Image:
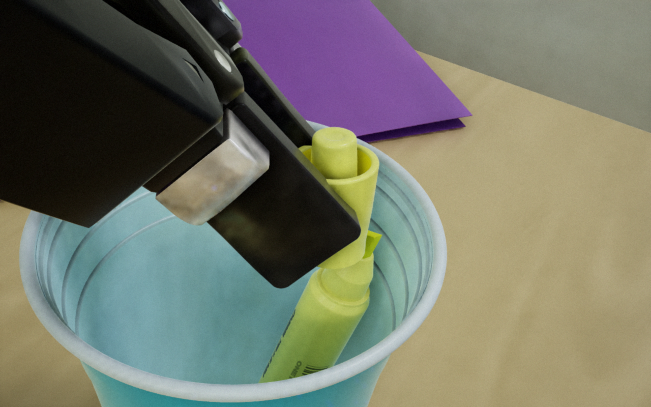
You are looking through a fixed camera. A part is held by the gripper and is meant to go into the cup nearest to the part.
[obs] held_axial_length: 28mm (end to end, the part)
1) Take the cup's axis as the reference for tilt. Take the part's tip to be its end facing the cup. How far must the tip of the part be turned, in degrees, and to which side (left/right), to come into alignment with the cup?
3.4 degrees, left

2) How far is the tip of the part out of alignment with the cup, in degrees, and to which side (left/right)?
3.4 degrees, right

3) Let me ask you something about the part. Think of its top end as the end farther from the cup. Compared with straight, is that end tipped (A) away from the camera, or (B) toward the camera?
A

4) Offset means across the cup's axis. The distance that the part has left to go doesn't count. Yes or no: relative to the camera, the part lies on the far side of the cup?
No

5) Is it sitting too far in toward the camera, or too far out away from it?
Too far in toward the camera

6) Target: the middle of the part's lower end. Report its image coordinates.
(331, 248)

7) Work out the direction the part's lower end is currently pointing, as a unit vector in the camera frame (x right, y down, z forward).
[-0.02, 0.85, 0.52]

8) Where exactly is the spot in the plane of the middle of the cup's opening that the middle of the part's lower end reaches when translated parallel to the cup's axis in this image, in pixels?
(330, 256)
